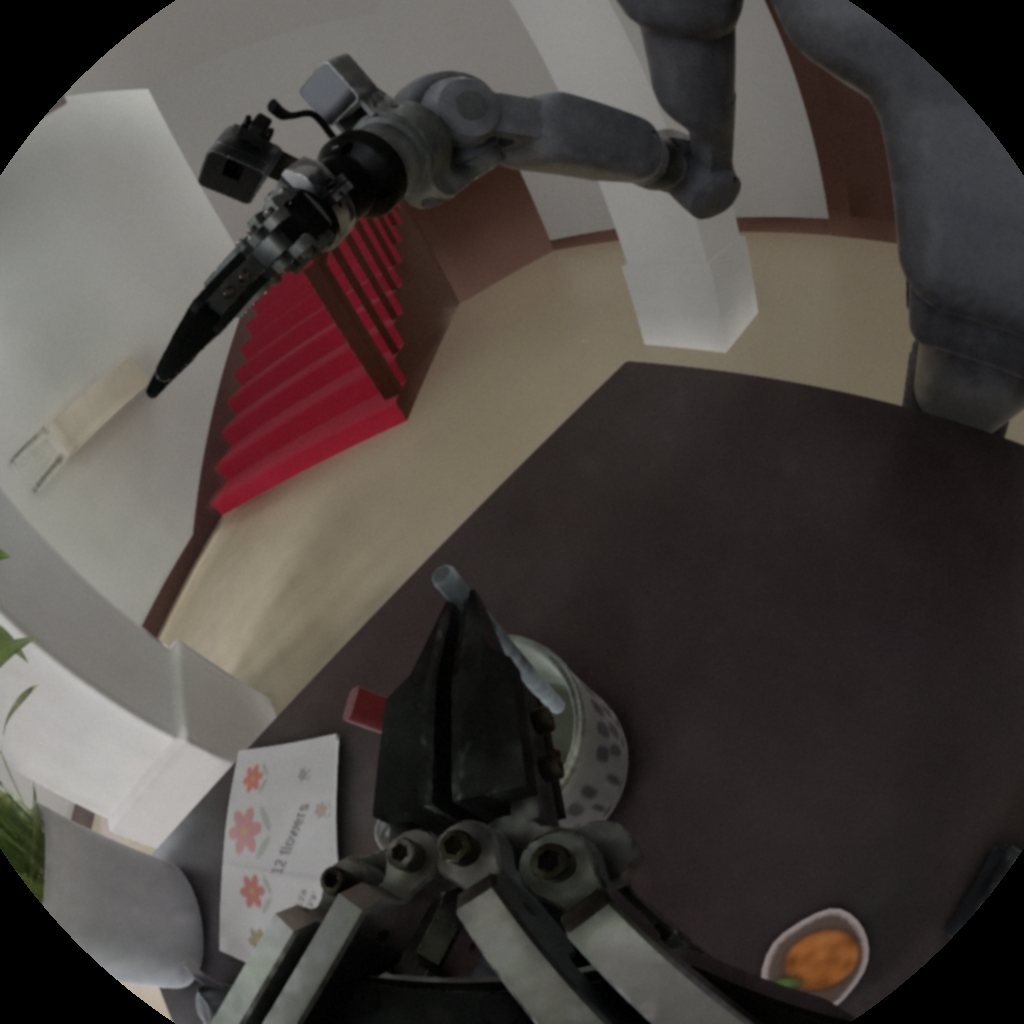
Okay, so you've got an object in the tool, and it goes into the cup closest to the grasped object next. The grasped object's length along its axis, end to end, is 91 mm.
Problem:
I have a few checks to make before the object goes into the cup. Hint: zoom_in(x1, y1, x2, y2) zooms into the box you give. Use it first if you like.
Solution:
zoom_in(200, 350, 820, 970)
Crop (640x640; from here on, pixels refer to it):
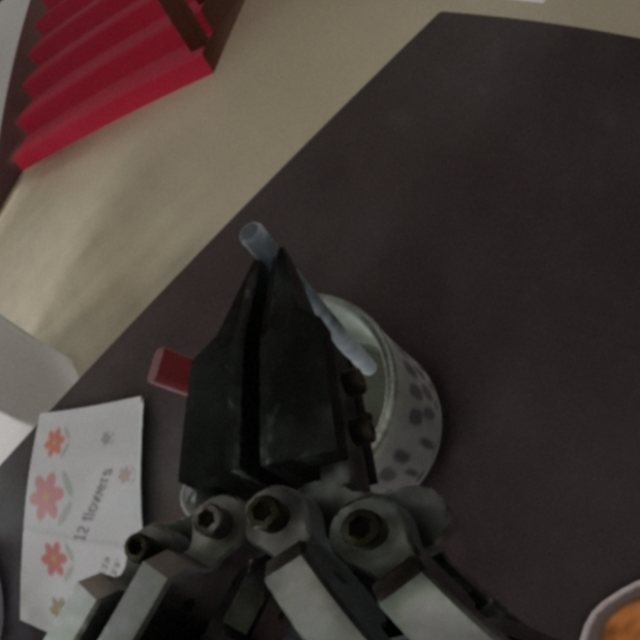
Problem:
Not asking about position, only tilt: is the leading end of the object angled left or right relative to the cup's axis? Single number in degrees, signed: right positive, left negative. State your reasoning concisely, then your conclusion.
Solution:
Leading end at (369, 368)
50 mm back along its center line: (318, 311)
If it were straight, that would be at (320, 315)
The difference has a component of 1.7 px left
At about 3.15 px/mm, that's 1.7 / 3.15 = 0.5 mm
Its rear end leans asin(0.5 / 50) = 1° that way, so its leading end points right
Final answer: 1
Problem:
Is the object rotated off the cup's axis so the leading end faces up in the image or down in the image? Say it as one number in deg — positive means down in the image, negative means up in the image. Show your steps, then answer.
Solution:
Leading end at (369, 368)
50 mm back along its center line: (318, 311)
If it were straight, that would be at (320, 315)
The difference has a component of 4.0 px up in the image
At about 2.91 px/mm, that's 4.0 / 2.91 = 1.4 mm
Its rear end leans asin(1.4 / 50) = 2° that way, so its leading end points down in the image
Final answer: 2
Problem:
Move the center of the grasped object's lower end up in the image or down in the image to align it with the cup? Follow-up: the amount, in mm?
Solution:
3.1 mm down
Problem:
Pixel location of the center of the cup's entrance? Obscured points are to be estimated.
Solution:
(283, 390)
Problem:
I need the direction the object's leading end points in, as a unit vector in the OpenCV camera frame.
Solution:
[0.39, 0.69, 0.61]
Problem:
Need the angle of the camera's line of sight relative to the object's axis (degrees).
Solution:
27
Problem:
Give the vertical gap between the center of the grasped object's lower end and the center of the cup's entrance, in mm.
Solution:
4.4
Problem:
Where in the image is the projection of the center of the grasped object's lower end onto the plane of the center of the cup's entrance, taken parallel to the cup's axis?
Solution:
(373, 371)
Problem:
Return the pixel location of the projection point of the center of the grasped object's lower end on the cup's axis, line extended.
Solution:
(278, 387)
